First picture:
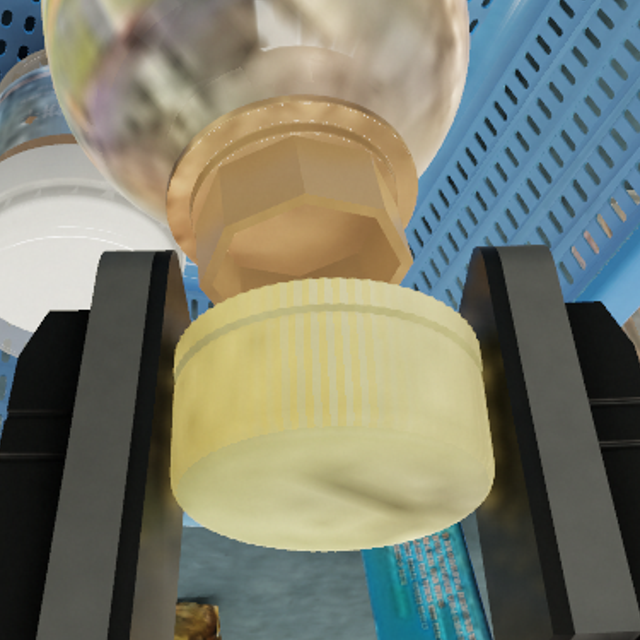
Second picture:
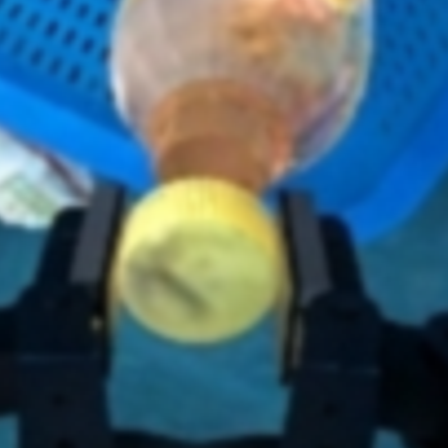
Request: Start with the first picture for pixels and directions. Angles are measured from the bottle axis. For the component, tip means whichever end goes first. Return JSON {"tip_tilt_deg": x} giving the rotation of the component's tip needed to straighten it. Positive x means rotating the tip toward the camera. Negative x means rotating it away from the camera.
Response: {"tip_tilt_deg": -7}
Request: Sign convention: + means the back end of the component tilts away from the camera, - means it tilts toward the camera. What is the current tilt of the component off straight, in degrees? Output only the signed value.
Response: +7
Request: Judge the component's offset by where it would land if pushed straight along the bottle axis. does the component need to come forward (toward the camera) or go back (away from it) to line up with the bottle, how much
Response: back, 5 mm
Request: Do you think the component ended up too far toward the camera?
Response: Yes
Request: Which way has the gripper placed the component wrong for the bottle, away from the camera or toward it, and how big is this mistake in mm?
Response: Toward the camera, 5 mm.
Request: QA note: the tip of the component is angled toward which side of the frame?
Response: Right
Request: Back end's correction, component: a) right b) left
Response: a
